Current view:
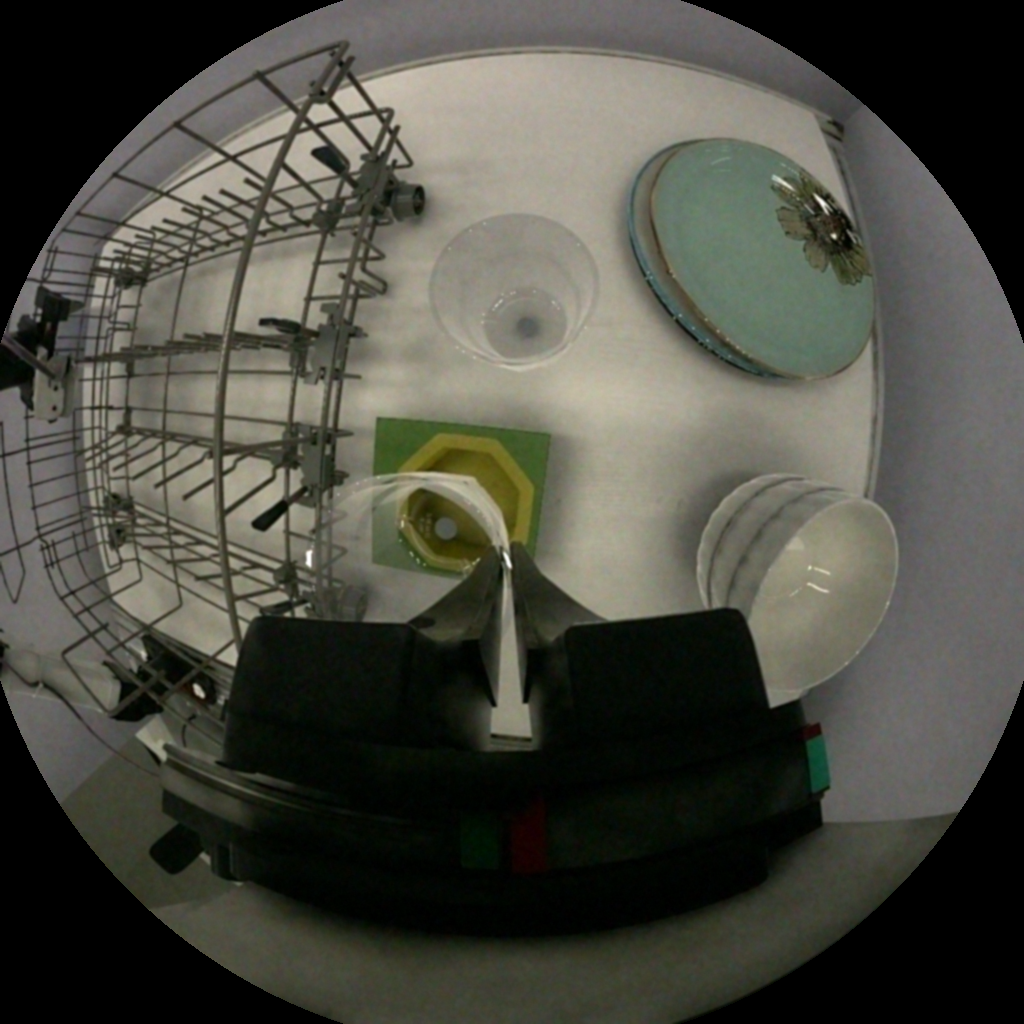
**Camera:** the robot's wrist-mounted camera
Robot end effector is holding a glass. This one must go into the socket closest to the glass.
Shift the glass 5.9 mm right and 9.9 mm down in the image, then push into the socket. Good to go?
No. That move goes the wrong way. Swing the glass's tail end 5° left, pivoting on its leading end. Move the glass 5.9 mm right and 9.9 mm up in the image. Then push it straight in.
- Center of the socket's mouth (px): [460, 506]
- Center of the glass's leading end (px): [448, 525]
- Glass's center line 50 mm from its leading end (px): [427, 553]
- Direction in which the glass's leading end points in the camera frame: [0.03, -0.22, 0.97]
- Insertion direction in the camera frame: [0.12, -0.24, 0.96]
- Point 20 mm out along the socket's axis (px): [451, 514]
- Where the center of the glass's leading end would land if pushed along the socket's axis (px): [452, 521]
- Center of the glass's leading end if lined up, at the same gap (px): [457, 509]
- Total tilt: 5°
